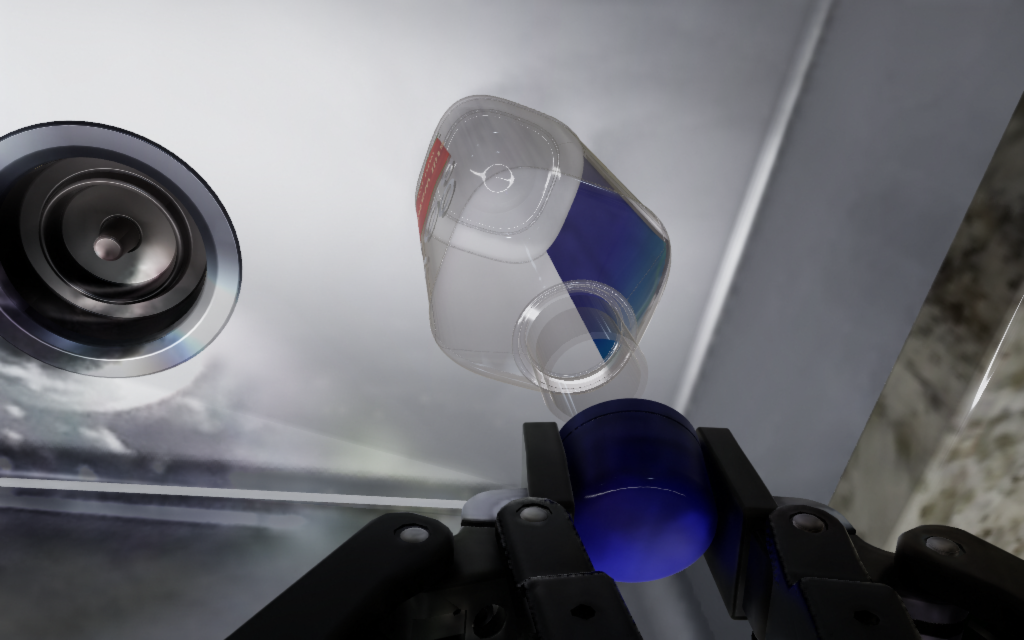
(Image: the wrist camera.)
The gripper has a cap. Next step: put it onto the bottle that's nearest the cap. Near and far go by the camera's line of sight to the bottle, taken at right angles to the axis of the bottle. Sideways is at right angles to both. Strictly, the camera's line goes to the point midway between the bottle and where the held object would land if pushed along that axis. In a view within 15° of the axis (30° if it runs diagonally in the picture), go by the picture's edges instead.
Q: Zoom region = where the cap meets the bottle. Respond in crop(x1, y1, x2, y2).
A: crop(530, 270, 840, 580)
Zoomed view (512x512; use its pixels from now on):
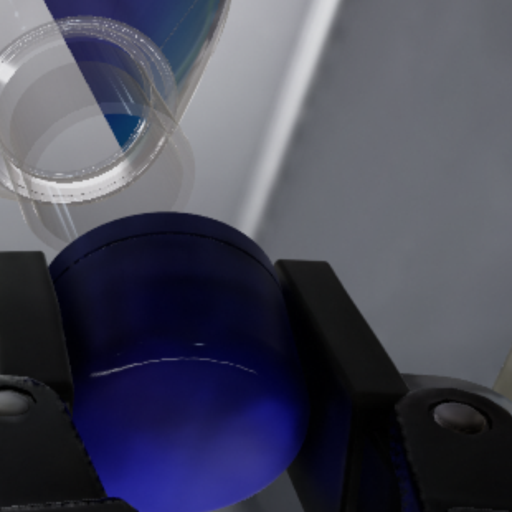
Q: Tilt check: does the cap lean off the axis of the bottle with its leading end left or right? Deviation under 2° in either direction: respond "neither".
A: Right
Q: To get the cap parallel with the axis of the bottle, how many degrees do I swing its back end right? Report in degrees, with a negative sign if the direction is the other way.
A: +11
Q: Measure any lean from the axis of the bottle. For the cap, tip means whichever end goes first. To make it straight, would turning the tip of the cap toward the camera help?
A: No
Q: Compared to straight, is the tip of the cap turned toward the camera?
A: Yes
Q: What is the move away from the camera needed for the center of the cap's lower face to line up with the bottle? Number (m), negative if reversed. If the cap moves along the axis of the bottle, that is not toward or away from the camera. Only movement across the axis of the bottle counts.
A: -0.0064
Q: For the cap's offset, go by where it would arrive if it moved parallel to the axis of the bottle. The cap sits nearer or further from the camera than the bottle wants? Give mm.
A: Further, 6.4 mm.
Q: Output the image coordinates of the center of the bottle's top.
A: (107, 183)
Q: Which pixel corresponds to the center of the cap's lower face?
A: (156, 305)
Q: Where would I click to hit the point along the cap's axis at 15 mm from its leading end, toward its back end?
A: (171, 394)
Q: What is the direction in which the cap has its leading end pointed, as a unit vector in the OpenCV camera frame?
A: [0.00, -0.55, 0.83]
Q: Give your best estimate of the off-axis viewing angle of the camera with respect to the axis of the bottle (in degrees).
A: 34
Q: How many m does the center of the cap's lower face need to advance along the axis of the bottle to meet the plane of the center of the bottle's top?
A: 0.0205 m
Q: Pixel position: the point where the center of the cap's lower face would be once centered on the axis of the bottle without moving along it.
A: (147, 265)
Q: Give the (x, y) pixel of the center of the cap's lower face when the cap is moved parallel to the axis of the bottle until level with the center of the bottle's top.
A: (116, 220)
